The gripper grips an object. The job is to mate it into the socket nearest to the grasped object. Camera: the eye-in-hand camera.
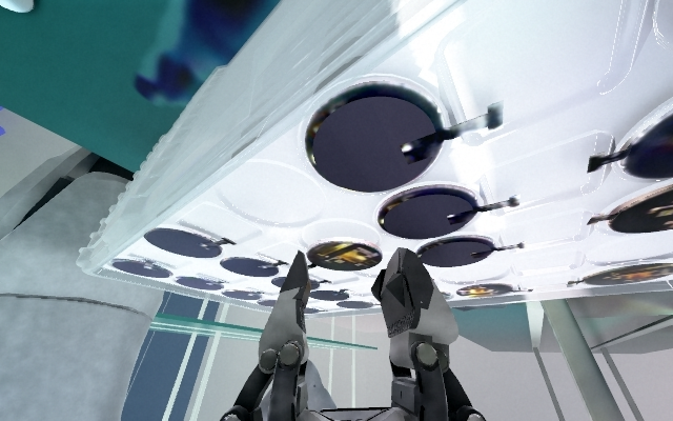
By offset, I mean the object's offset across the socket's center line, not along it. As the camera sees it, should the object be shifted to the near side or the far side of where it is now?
the near side

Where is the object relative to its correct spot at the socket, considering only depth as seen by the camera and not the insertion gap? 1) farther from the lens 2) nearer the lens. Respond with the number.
1

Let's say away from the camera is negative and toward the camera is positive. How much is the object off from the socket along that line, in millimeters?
-5.6 mm

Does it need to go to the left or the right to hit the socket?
left
